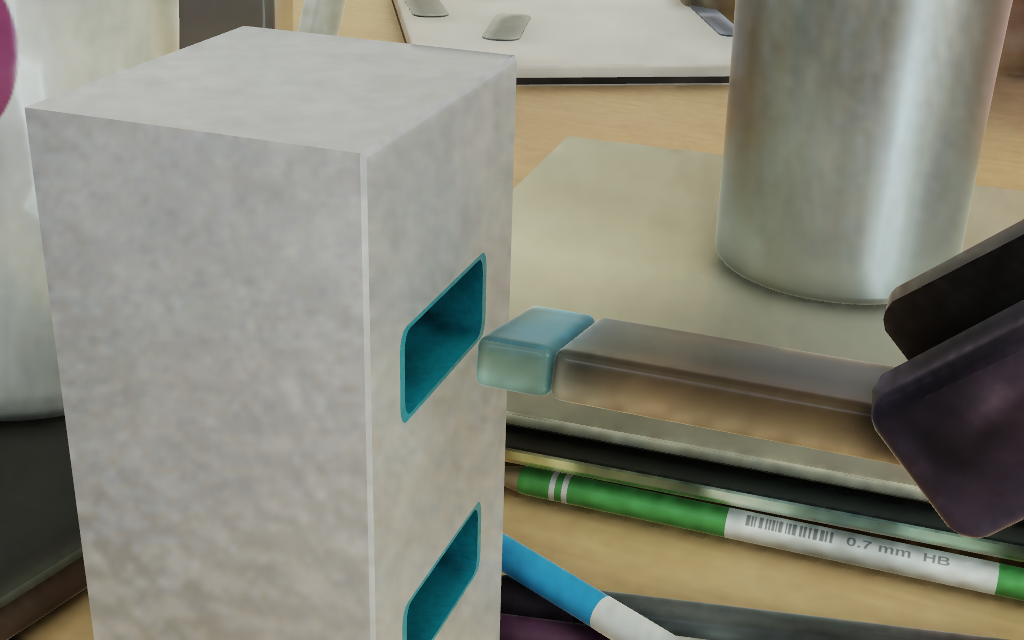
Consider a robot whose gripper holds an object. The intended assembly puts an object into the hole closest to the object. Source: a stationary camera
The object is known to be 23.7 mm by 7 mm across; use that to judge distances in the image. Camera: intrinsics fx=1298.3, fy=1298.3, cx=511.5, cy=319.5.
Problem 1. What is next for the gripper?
Twist the object 11.3 degrees anticlockwise, as seen from its tail end. Then slide it straight in.

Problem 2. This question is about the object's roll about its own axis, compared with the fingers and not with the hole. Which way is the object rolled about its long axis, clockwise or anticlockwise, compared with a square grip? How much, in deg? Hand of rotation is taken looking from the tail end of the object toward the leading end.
Clockwise, 11.4 degrees
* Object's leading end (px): (502, 342)
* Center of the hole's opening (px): (446, 333)
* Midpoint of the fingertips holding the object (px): (914, 401)
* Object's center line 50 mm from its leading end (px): (864, 407)
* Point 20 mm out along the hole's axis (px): (580, 356)
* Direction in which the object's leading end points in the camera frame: [-0.94, -0.16, 0.29]
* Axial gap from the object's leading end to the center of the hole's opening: 9 mm
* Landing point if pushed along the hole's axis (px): (446, 332)
